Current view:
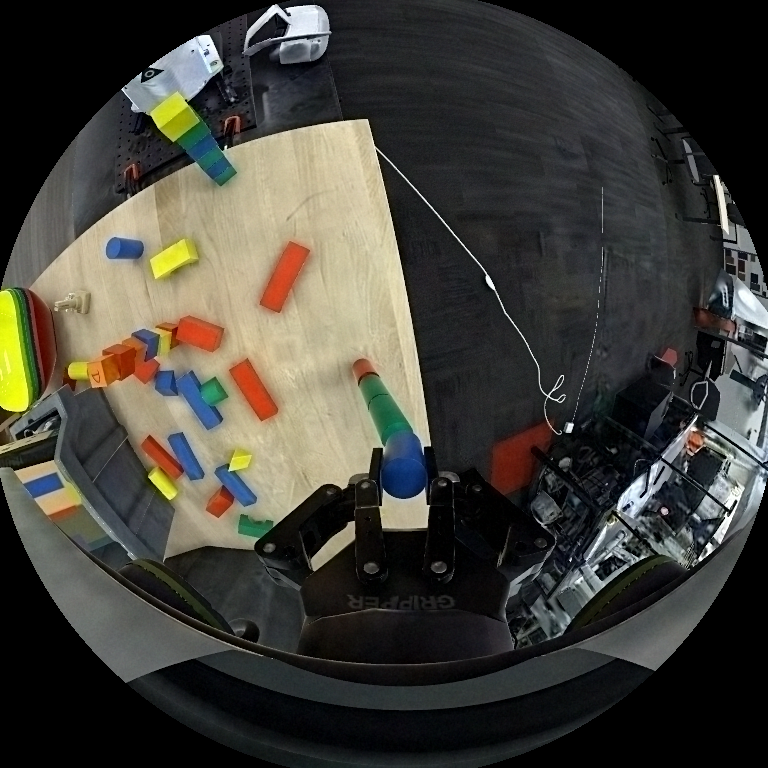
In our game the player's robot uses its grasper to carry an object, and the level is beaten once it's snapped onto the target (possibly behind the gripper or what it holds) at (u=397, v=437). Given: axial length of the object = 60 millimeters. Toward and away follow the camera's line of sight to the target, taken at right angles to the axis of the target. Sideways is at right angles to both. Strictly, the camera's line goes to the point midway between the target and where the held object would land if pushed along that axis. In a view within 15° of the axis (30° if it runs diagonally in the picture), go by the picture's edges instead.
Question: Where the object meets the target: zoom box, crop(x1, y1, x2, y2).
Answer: crop(360, 390, 490, 520)
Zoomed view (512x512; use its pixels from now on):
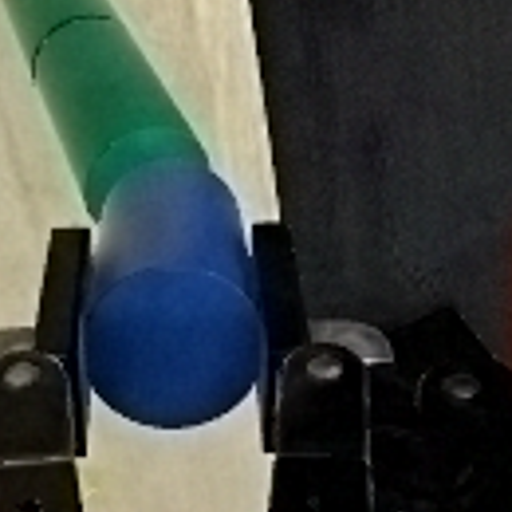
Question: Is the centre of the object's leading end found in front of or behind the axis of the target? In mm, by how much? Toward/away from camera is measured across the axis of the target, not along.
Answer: 0.4 mm behind
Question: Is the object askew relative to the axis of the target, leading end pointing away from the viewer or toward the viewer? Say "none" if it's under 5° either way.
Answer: away
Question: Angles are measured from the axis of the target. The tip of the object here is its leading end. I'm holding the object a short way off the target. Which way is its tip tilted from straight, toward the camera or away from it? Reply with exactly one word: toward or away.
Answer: away
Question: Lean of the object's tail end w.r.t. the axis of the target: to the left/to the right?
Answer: left
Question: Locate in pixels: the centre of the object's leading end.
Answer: x=170, y=225
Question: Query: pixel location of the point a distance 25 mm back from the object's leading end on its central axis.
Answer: x=171, y=269
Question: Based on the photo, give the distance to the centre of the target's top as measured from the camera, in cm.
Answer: 23.8 cm
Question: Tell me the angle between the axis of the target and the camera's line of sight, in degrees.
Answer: 36.6
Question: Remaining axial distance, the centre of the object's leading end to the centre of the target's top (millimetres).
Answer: 15.3 mm
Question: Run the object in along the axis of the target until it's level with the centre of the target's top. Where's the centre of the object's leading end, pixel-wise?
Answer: x=150, y=186
